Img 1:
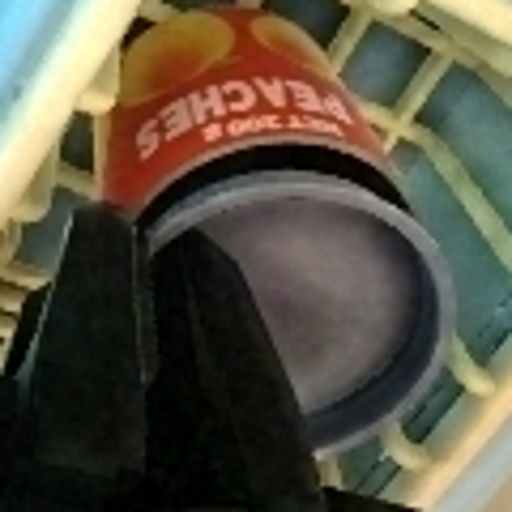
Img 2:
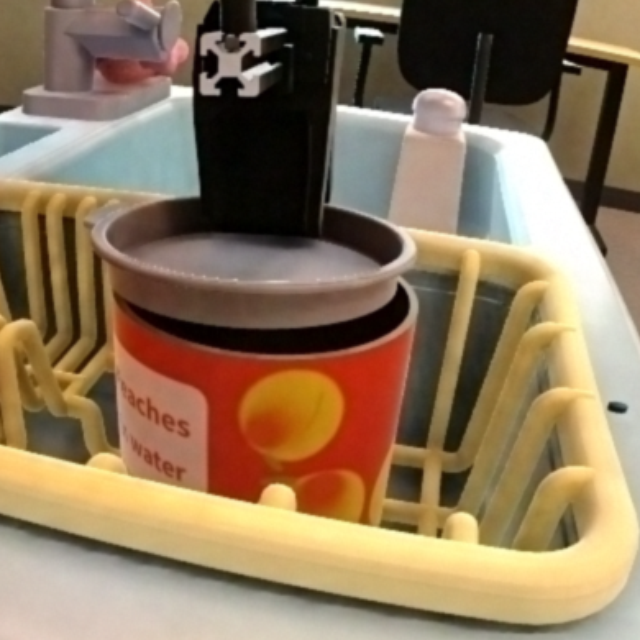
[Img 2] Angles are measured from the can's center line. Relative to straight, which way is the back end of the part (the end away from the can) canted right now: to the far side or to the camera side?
Far side
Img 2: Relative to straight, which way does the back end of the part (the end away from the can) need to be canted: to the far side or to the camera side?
Camera side
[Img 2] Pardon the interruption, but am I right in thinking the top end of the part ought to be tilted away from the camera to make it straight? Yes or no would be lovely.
No
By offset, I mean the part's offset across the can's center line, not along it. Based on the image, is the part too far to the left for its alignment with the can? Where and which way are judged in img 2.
Yes
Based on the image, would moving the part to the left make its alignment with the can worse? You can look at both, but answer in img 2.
Yes
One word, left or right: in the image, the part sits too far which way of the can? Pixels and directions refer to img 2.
left
